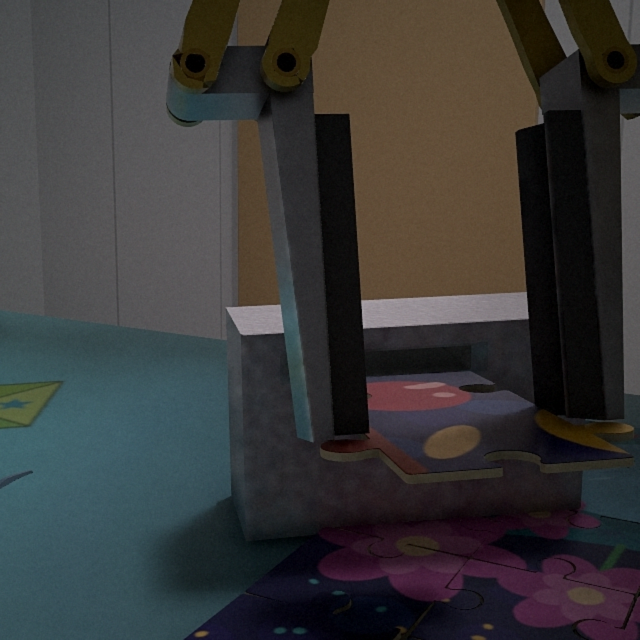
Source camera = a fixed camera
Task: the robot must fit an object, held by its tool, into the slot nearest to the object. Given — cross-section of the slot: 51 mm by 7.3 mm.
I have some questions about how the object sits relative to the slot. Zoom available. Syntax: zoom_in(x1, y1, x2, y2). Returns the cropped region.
zoom_in(220, 260, 580, 620)
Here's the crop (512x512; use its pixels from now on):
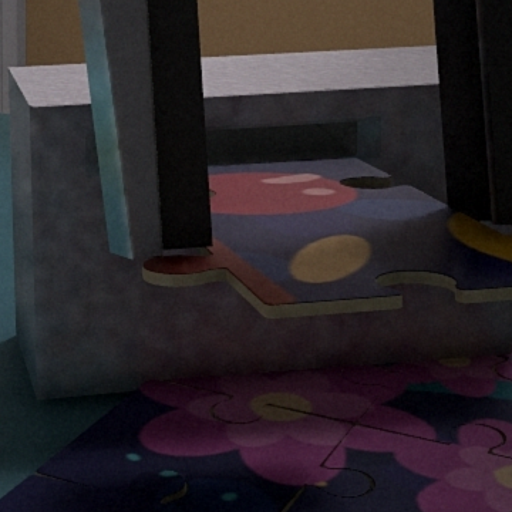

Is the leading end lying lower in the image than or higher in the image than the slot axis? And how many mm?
lower, 0.2 mm

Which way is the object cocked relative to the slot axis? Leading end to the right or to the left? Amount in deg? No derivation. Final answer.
left, 1°

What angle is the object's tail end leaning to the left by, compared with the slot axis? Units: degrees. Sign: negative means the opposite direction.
-1

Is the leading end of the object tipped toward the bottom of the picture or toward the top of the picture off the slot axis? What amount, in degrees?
down, 5°

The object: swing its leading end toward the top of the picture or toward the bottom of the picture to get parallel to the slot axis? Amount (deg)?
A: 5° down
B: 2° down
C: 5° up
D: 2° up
C

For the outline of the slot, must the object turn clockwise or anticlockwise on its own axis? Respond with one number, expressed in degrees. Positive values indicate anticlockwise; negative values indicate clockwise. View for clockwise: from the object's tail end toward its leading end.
1

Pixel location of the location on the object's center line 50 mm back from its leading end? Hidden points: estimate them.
(332, 230)

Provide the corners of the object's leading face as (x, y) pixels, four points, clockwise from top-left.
(126, 170), (356, 157), (355, 168), (126, 181)

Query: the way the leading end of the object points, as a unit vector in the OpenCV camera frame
[-0.21, -0.14, 0.97]

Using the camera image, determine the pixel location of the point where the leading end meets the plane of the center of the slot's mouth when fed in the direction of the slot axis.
(222, 148)
